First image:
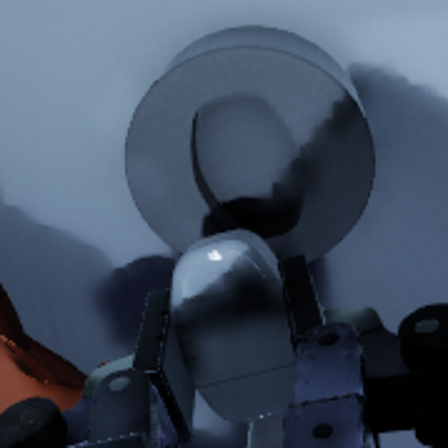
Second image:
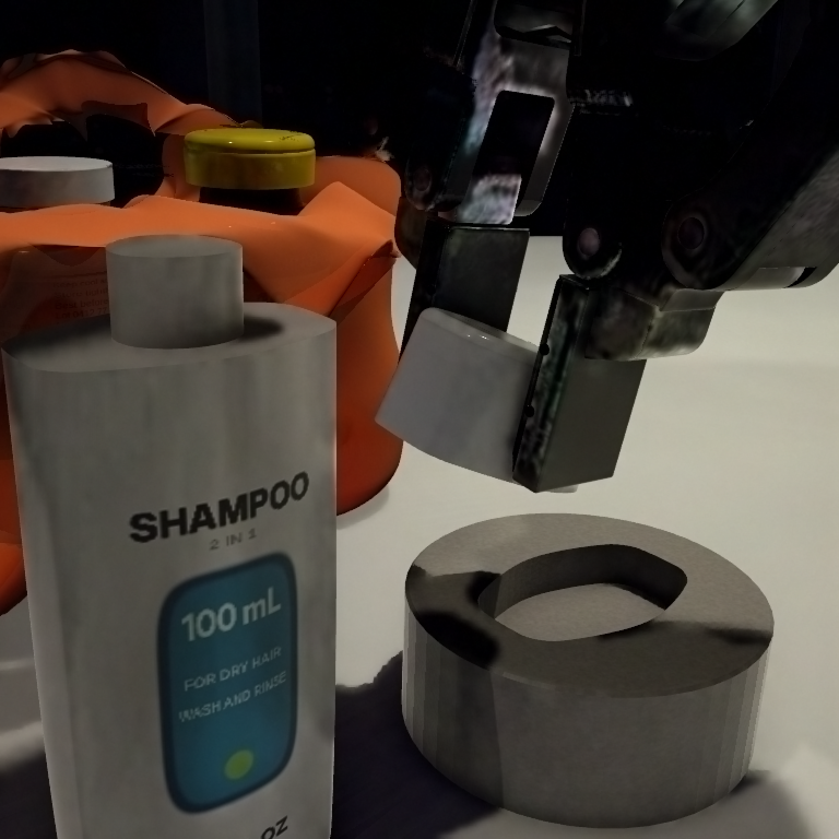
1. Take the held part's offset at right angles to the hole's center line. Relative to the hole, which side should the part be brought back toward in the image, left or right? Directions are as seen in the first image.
Left
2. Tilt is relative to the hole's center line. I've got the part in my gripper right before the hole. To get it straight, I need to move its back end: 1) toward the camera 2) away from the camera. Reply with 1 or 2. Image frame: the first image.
2
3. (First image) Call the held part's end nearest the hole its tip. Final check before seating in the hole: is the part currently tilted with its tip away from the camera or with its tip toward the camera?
It is tilted with its tip 24° away from the camera.
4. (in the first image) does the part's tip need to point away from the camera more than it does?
no
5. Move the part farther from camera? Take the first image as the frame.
No
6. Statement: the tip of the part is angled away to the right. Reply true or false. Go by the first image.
true
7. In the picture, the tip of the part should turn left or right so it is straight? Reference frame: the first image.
left
